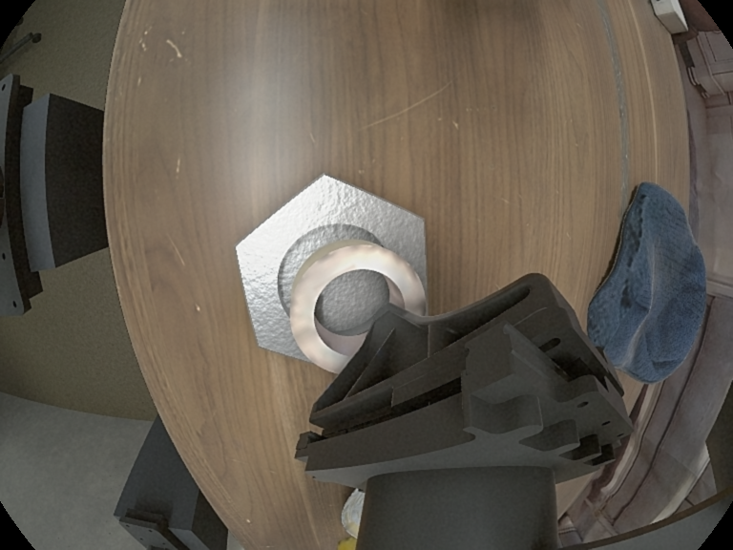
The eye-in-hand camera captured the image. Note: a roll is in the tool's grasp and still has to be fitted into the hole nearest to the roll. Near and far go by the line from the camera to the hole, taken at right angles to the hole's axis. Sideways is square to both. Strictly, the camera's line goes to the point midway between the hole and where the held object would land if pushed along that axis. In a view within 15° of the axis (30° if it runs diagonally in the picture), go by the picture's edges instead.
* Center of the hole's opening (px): (338, 284)
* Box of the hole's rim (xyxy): [277, 223, 396, 339]
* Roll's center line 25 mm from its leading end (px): (360, 314)
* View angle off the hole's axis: 19°
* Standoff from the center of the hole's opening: 4.1 mm
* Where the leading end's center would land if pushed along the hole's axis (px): (350, 297)
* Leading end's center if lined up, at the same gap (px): (339, 286)
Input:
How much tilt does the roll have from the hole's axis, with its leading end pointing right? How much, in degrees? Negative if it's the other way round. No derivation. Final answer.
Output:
-2
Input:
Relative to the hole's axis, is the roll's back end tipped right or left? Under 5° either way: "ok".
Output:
ok
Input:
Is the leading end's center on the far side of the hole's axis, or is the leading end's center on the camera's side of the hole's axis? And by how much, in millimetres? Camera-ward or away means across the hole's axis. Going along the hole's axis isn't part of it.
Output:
Far side, 10.0 mm
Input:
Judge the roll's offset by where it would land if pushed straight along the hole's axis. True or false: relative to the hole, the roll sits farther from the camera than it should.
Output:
True
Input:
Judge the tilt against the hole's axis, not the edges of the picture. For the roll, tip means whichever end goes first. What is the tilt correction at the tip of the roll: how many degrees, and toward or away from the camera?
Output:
3° toward the camera
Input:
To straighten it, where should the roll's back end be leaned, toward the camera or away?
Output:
It should be leaned away from the camera.
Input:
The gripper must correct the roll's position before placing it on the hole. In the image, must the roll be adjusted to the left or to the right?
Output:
To the left
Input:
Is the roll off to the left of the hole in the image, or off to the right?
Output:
It's off to the right.
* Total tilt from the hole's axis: 3°
